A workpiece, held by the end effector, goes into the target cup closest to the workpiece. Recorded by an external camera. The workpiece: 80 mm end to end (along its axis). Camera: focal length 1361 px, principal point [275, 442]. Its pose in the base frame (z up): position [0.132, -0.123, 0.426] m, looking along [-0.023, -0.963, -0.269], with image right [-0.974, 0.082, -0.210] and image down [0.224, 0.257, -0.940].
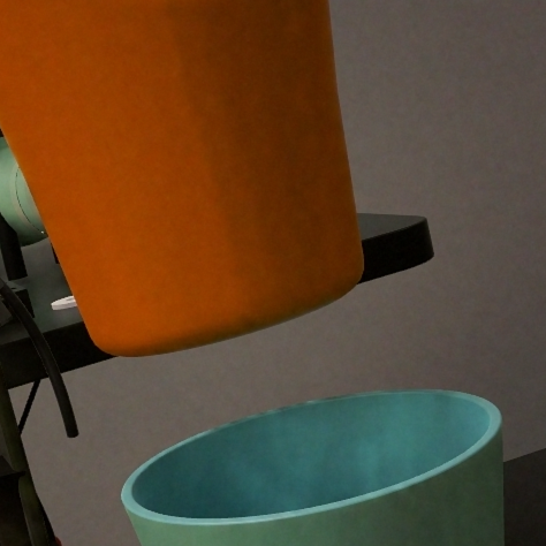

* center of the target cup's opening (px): [308, 449]
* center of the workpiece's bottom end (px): [233, 320]
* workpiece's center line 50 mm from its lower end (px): [167, 86]
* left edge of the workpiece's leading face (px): [107, 354]
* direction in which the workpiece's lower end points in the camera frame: [0.26, 0.94, 0.24]
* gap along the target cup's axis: 25.8 mm
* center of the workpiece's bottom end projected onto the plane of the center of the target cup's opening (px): [258, 433]

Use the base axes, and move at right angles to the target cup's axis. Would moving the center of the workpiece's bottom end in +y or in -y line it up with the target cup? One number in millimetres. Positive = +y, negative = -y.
20.6

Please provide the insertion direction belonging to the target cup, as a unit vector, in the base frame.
[0.00, 0.00, -1.00]

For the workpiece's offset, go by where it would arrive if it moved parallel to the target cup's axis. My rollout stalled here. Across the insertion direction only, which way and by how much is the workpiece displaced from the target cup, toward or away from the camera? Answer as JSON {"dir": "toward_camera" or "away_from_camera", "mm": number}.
{"dir": "away_from_camera", "mm": 20.3}

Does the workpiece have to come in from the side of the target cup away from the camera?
Yes

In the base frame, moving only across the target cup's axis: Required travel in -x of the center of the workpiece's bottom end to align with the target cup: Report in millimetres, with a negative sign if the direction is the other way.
9.0

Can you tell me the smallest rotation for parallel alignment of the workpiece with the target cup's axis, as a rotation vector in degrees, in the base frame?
[-2, -3, 0]

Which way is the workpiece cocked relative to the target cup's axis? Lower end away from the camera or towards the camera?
towards

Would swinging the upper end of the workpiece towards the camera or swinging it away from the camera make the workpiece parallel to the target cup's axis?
towards
